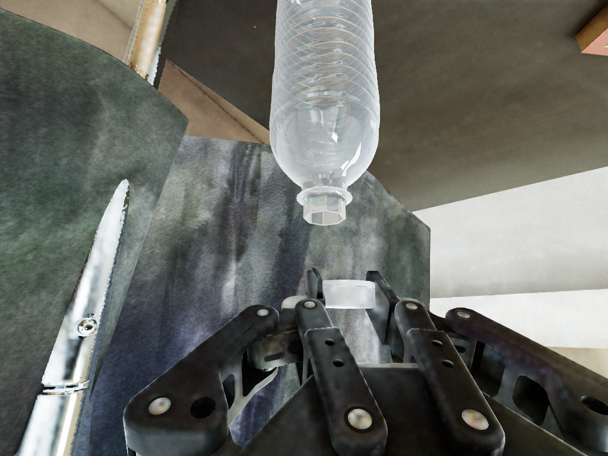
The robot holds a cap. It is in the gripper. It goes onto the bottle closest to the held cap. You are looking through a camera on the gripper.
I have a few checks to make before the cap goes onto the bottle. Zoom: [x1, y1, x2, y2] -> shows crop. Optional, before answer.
[280, 160, 440, 320]
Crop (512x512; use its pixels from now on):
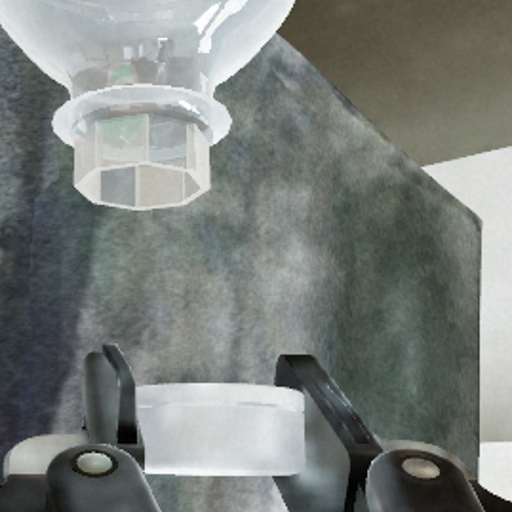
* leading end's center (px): (210, 393)
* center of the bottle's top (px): (142, 187)
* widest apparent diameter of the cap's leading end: 183 px
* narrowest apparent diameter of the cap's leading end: 20 px
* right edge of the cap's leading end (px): (302, 394)
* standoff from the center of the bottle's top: 35 mm
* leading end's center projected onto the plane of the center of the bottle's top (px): (205, 185)
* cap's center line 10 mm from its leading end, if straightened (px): (212, 457)
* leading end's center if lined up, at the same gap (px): (142, 393)
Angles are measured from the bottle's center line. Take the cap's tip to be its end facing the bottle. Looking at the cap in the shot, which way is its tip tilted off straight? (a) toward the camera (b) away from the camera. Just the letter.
a
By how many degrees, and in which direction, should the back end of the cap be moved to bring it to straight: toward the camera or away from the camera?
3°, toward the camera
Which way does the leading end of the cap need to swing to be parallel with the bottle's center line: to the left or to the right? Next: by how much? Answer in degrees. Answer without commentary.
0°
